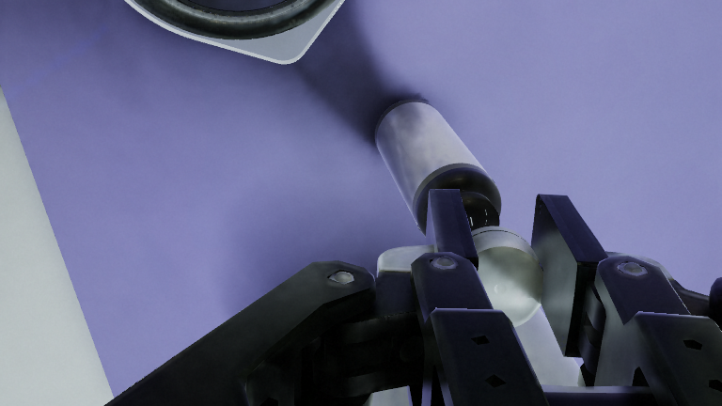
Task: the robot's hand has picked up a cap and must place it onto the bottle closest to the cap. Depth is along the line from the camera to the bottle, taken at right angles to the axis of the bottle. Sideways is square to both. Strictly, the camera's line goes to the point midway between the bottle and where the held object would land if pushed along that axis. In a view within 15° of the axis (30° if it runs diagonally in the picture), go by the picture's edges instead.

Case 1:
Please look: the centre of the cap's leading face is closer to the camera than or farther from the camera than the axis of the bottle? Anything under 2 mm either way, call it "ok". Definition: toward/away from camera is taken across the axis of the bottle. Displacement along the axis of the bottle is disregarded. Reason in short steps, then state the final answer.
Leading end at (491, 267), bottle at (470, 227)
Gap along the axis ≈ 14.7 mm
Pushed straight on, it lands at (472, 237)
Its miss has a component of 9.4 px farther from the camera
Scale that way ≈ 3.12 px/mm
Offset = 9.4 / 3.12 = 3.0 mm
=> farther
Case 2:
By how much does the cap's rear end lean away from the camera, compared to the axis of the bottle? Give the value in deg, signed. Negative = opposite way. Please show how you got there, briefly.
If it were straight, the cap would be seen about 39° from end-on
It's seen about 24° from end-on
Its rear end leans 39 - 24 = 15° closer to the camera, so its leading end points farther from the camera
=> -15
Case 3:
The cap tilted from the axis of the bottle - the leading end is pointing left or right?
right
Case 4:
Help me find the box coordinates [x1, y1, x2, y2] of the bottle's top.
[440, 200, 500, 253]
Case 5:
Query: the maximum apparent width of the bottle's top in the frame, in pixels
62 px
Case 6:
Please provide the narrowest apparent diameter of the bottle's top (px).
50 px
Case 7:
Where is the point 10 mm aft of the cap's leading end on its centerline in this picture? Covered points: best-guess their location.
(498, 283)
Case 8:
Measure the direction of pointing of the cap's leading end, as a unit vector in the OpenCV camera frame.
[0.01, -0.29, 0.96]
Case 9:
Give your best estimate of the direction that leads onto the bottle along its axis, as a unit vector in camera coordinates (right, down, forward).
[-0.18, -0.46, 0.87]
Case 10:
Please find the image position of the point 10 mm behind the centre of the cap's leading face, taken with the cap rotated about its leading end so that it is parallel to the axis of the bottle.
(505, 290)
